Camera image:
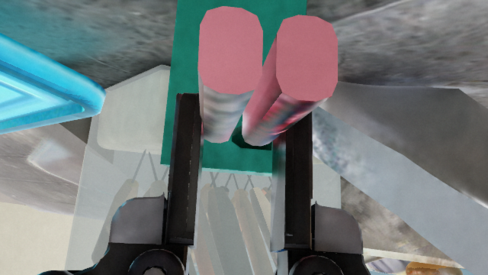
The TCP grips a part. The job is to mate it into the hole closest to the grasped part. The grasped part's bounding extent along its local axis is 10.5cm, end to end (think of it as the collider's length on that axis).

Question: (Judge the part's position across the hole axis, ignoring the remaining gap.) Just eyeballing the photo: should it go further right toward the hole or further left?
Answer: It should go further right.
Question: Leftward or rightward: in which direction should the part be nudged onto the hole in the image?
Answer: Rightward
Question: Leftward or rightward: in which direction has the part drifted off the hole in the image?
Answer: Leftward
